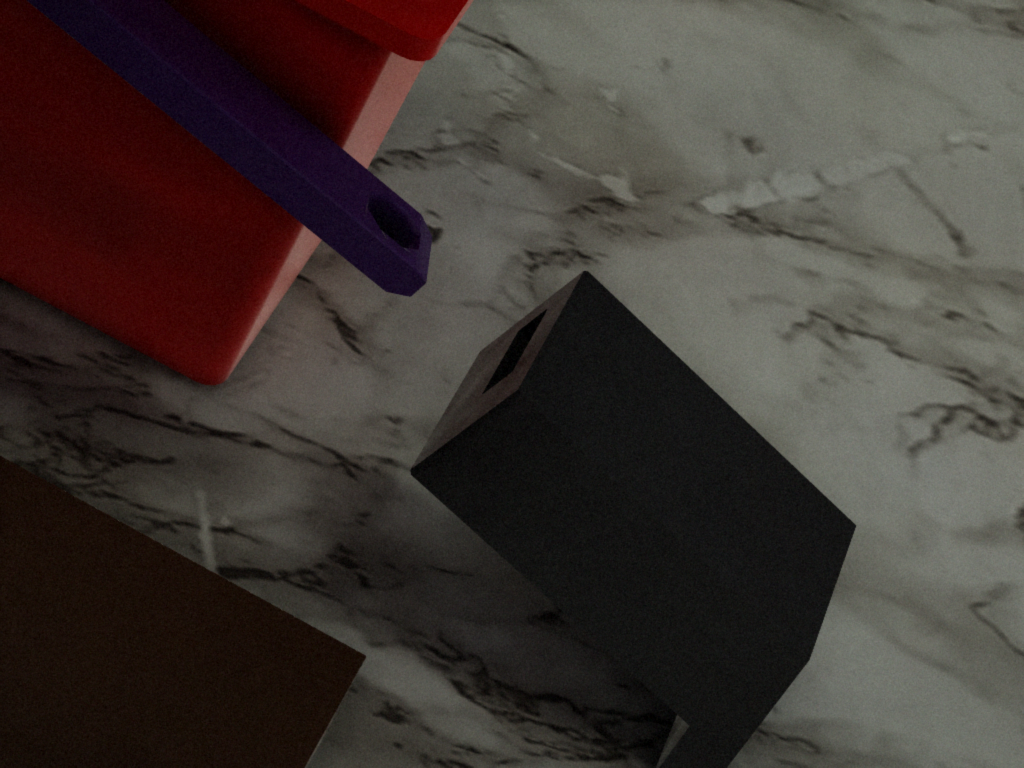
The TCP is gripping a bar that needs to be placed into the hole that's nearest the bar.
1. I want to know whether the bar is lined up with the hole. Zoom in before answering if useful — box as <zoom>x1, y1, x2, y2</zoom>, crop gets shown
<zoom>130, 0, 750, 620</zoom>
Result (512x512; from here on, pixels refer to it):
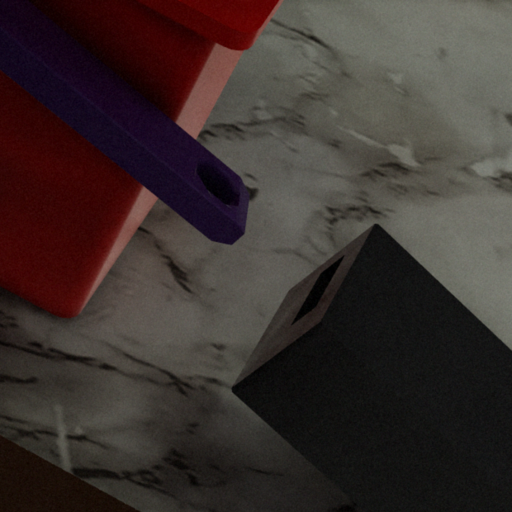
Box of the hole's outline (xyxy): [290, 253, 345, 326]
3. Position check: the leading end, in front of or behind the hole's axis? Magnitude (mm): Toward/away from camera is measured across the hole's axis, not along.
In front, 4 mm
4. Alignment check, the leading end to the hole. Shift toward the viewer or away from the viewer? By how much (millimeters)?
Away, 4 mm
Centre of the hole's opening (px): (318, 289)
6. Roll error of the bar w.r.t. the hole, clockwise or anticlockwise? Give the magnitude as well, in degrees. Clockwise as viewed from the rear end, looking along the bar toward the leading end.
Anticlockwise, 15 degrees
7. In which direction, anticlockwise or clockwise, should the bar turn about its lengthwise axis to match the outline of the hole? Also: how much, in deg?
Clockwise, 15 degrees
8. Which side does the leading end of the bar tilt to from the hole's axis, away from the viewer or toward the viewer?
Away
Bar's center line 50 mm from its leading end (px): (16, 36)
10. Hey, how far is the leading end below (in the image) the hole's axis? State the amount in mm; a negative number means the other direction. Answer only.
0
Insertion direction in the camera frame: [0.72, 0.66, 0.21]
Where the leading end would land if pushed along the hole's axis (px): (320, 294)
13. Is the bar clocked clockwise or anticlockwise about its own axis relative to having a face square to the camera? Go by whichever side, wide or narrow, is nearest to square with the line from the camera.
Clockwise
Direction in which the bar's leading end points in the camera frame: [0.72, 0.59, 0.36]
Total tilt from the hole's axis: 10 degrees
